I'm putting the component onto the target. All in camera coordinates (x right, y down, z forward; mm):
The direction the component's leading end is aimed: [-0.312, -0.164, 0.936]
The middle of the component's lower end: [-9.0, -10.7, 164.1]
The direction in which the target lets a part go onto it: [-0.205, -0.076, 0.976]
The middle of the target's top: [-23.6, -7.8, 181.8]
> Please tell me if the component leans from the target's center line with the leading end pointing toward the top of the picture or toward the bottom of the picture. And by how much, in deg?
up, 5°

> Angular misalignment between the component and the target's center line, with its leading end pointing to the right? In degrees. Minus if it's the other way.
-6

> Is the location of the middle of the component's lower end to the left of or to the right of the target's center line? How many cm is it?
right, 1.07 cm

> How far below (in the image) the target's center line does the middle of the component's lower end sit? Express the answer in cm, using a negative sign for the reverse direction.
-0.42
